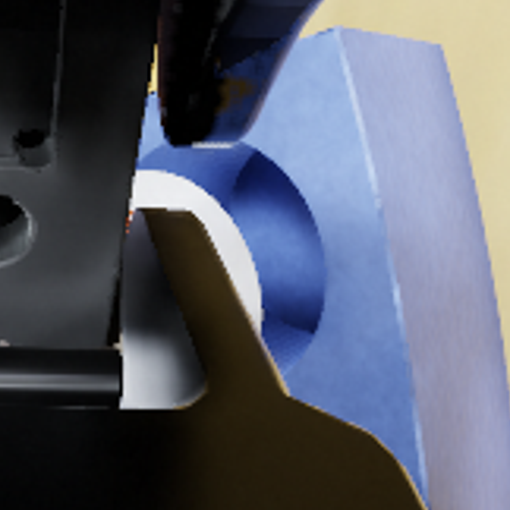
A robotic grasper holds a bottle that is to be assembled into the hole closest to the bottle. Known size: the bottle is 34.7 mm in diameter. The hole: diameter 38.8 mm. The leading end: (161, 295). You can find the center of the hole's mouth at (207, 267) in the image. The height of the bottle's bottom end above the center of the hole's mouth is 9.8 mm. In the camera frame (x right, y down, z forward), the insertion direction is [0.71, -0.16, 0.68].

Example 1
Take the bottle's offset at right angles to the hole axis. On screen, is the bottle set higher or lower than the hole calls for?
lower

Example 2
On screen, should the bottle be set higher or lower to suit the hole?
higher

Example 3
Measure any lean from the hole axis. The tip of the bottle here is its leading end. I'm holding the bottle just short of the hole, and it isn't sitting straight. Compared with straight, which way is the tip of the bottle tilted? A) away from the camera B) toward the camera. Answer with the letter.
B

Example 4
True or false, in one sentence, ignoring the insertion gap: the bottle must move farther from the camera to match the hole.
False, it must not move farther from the camera.

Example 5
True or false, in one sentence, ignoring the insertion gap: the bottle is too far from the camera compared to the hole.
True, it is too far from the camera.
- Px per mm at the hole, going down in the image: 6.8
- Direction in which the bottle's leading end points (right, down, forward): [0.76, -0.16, 0.63]
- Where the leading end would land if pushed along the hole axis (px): (201, 281)
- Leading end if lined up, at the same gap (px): (167, 279)
